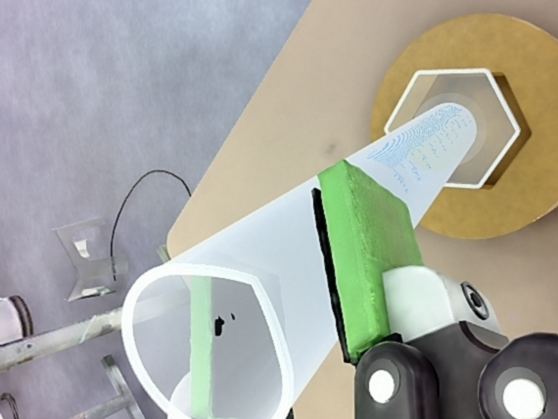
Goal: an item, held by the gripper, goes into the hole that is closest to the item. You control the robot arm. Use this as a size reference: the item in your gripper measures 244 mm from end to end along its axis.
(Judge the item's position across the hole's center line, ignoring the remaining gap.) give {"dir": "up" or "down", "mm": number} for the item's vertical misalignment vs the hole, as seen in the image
{"dir": "up", "mm": 1.1}
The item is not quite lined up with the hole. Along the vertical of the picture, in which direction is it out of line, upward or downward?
Upward
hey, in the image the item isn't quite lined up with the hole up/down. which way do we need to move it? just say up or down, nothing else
down
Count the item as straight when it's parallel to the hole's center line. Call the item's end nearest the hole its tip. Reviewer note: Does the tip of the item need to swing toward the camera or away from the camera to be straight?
The tip needs to swing 13° toward the camera.
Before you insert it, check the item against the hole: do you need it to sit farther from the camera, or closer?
Closer
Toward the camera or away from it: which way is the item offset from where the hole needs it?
Away
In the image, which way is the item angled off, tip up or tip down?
Tip up
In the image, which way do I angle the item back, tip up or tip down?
Tip down
